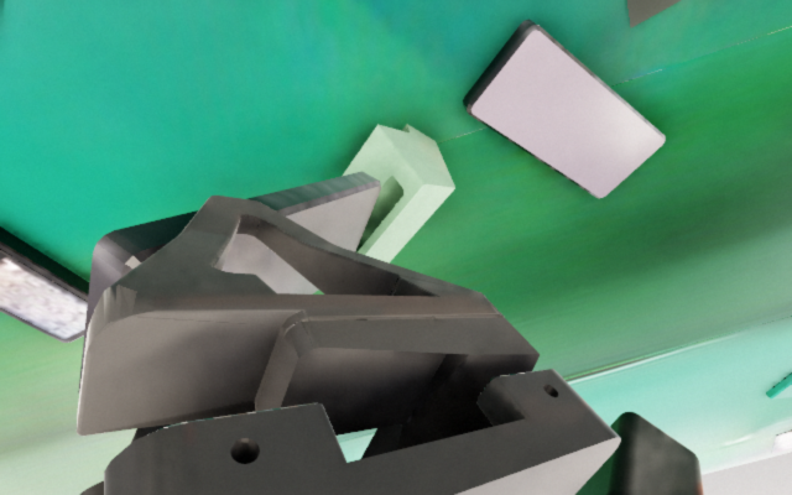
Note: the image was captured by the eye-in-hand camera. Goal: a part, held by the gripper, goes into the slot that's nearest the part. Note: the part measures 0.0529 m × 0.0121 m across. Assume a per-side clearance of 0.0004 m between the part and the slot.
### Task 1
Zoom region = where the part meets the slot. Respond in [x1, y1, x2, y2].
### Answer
[110, 30, 470, 390]
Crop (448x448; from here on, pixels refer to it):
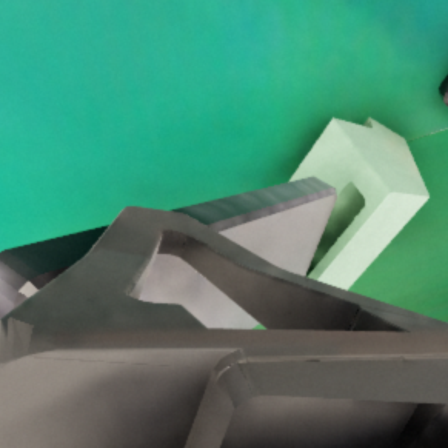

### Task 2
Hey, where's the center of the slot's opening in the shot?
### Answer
(321, 238)

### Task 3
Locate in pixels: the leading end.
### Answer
(305, 241)

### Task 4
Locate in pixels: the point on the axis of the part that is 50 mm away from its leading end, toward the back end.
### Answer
(227, 276)

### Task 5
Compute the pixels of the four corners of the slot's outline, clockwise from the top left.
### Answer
(350, 179), (368, 202), (294, 291), (280, 269)

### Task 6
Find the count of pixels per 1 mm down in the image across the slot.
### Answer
2.4

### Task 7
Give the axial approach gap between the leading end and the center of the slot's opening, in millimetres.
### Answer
13 mm

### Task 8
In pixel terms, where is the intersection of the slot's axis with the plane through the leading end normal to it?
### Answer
(299, 237)

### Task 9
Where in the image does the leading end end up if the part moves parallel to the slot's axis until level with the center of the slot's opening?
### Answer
(327, 241)

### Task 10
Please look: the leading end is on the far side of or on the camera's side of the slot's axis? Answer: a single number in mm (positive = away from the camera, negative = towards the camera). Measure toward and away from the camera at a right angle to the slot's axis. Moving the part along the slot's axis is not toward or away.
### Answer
-3

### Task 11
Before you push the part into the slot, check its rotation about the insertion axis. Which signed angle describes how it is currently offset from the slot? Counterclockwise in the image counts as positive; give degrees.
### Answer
+16°

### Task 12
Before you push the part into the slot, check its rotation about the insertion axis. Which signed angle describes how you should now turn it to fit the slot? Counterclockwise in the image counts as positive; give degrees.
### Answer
-16°

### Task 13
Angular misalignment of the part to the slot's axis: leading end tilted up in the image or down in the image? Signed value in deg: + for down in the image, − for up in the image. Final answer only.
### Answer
-13

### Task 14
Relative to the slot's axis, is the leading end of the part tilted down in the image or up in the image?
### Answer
up

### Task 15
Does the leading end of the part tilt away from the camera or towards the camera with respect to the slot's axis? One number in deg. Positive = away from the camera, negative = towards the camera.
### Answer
14
